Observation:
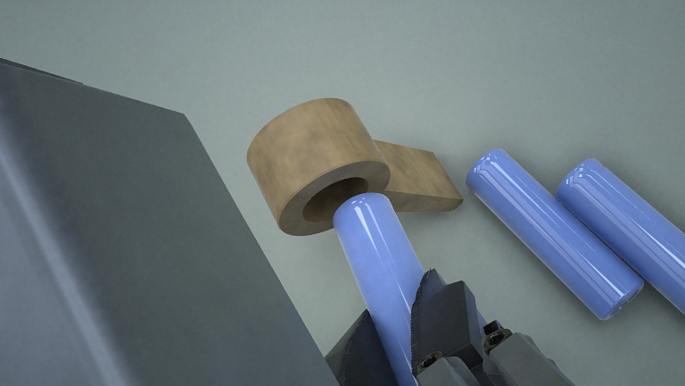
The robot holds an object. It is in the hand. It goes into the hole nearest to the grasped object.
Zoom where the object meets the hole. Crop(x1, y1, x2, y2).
crop(210, 110, 480, 380)
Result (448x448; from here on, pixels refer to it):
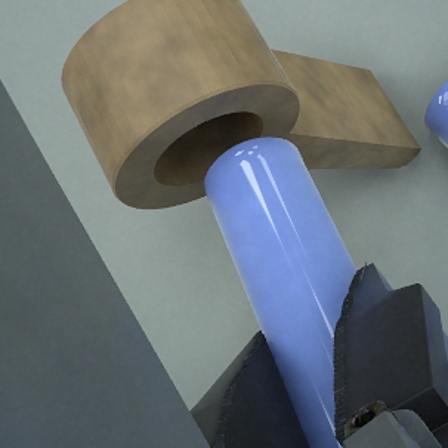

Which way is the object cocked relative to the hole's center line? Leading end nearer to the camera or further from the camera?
further

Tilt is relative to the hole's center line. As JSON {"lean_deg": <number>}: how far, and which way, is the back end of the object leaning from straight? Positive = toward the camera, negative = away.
{"lean_deg": 14}

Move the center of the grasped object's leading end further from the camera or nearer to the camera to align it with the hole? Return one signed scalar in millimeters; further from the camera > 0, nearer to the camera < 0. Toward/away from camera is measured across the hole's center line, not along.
-3

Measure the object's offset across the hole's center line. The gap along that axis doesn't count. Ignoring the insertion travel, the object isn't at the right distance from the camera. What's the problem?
It's too far from the camera.

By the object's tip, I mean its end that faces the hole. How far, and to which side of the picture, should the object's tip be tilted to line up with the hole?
4° to the left
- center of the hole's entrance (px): (209, 149)
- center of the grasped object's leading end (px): (250, 168)
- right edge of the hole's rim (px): (262, 120)
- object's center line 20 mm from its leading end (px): (290, 257)
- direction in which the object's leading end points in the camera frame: [-0.31, -0.72, 0.62]
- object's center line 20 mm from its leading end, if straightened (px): (304, 263)
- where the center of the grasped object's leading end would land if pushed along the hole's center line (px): (236, 143)
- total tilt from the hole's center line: 14°
